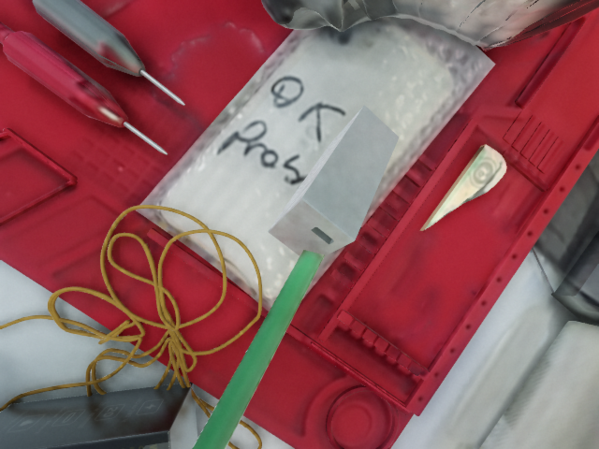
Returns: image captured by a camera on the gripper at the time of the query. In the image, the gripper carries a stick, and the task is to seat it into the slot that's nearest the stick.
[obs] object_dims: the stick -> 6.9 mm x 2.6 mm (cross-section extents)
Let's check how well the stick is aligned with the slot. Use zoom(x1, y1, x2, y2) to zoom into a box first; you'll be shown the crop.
zoom(230, 180, 380, 330)
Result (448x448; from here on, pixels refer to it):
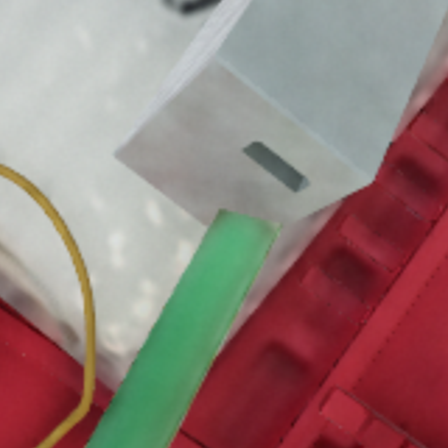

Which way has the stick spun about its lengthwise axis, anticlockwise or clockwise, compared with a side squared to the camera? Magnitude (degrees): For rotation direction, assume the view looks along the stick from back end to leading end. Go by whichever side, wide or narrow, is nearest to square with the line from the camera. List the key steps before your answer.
Across its leading end, its midline runs from (230, 203) to (281, 227)
Square to the camera, that would run from (231, 202) to (281, 229)
So it's rolled about 6° anticlockwise
=> anticlockwise, 6°

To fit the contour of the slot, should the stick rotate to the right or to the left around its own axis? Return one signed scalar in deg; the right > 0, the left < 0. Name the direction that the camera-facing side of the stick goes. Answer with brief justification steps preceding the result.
Across its leading end, its midline runs from (230, 203) to (281, 227)
Matched to the slot, that would run from (234, 198) to (277, 232)
So it's rolled about 24° to the left
=> 24

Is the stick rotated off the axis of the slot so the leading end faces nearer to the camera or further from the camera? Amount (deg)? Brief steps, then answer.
If it were straight, the stick would be seen about 59° from end-on
It's seen about 58° from end-on
Its back end leans 59 - 58 = 1° nearer to the camera, so its leading end points further from the camera
=> further, 1°

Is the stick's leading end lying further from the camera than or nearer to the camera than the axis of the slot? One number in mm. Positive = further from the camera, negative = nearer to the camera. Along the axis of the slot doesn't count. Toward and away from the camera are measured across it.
6.0

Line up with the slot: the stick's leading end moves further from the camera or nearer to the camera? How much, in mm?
nearer, 6.0 mm
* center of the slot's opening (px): (276, 166)
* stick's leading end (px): (256, 215)
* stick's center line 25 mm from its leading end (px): (143, 423)
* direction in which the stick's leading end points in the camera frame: [0.44, -0.68, 0.58]
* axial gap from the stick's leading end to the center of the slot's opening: 2.9 mm
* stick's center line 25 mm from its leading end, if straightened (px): (144, 426)
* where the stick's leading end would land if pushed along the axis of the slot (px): (266, 196)
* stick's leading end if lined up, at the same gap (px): (266, 186)
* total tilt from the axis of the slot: 1°
